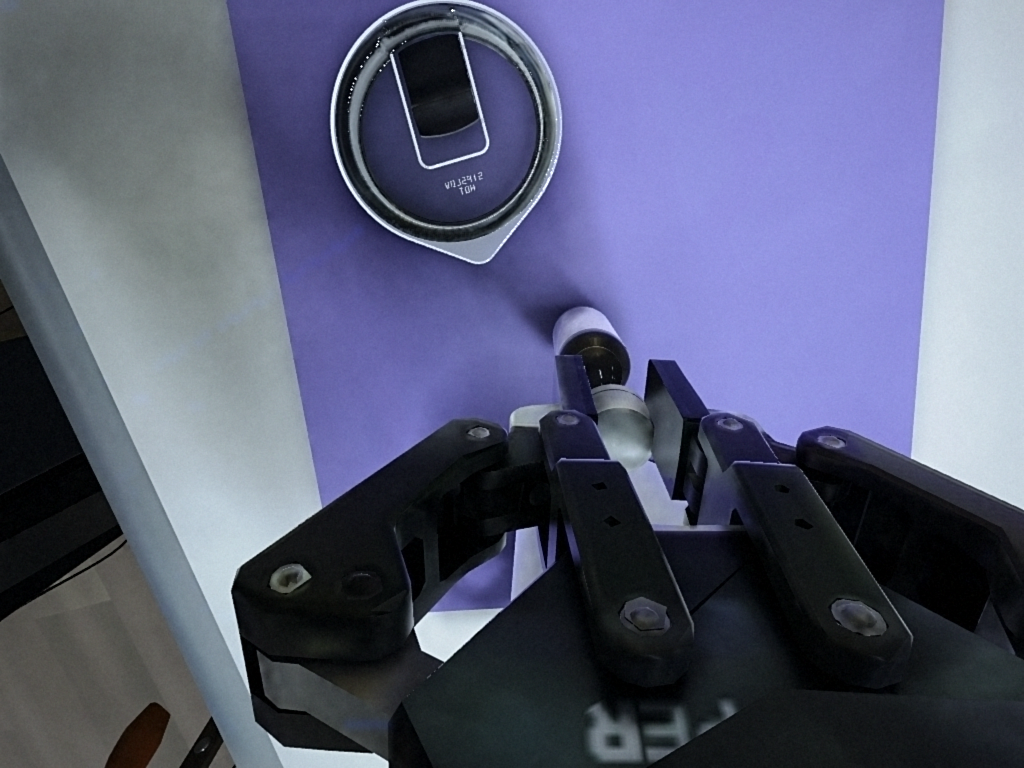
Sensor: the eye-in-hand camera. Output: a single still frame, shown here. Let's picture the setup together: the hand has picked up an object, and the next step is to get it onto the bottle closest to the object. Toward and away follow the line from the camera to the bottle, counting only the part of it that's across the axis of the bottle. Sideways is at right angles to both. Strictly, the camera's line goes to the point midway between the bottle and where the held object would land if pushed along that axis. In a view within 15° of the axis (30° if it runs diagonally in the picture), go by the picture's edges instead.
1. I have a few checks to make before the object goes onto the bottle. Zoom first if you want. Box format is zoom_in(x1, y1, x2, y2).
zoom_in(510, 330, 670, 490)
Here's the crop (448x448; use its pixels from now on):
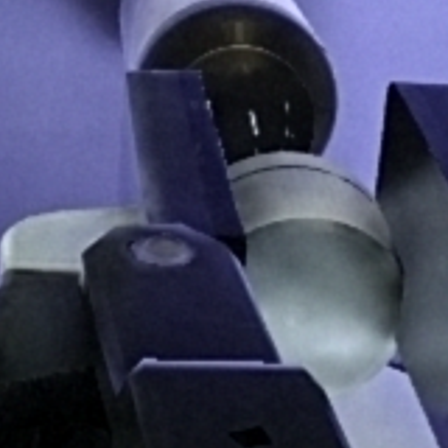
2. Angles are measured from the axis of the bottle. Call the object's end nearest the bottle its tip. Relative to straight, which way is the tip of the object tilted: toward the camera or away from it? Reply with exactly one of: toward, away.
toward
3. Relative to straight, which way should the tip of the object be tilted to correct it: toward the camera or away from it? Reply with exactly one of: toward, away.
away
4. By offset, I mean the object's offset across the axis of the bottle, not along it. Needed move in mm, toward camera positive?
7.8 mm
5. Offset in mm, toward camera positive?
-7.8 mm
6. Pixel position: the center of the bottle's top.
(241, 125)
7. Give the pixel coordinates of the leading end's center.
(277, 247)
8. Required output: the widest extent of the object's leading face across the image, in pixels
217
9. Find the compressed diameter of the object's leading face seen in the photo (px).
186
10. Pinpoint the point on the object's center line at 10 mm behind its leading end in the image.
(293, 297)
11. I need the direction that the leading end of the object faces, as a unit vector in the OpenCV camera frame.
[-0.01, -0.43, 0.90]
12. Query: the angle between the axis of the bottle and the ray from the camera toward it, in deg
15
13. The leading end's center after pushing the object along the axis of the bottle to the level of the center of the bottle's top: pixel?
(258, 190)
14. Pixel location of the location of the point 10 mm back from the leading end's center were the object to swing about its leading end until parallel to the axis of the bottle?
(288, 280)
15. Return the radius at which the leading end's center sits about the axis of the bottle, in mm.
7.8
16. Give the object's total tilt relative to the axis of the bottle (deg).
11
